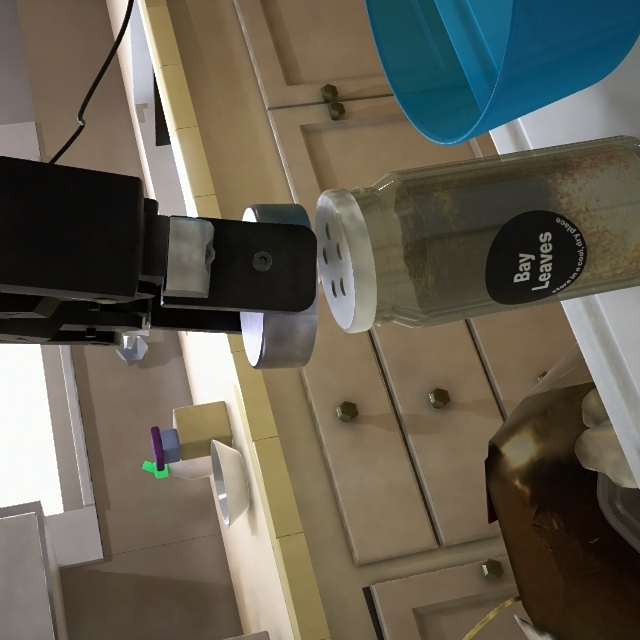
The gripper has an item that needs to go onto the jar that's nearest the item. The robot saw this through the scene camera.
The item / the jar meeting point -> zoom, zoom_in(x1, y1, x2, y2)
zoom_in(180, 150, 500, 470)
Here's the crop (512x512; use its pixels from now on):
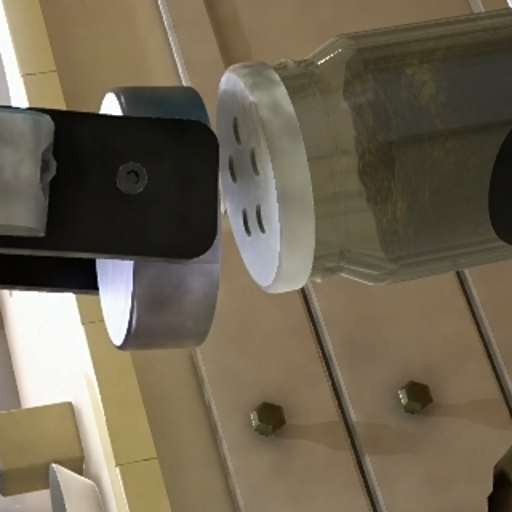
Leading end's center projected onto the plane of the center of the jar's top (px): (237, 209)

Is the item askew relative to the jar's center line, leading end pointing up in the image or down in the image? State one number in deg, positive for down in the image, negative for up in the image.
8

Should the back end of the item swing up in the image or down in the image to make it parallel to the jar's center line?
Down

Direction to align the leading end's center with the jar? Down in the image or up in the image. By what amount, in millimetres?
4.5 mm up

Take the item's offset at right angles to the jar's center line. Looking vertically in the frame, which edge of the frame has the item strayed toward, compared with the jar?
The bottom edge
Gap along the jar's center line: 7.8 mm
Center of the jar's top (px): (246, 180)
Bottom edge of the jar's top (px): (266, 295)
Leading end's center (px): (193, 217)

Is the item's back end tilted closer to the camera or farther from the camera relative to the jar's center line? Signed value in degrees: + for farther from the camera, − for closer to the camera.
0
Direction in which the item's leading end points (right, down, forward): [0.97, -0.03, 0.22]
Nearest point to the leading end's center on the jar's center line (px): (201, 188)

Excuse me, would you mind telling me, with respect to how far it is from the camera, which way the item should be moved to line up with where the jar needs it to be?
Nearer the camera
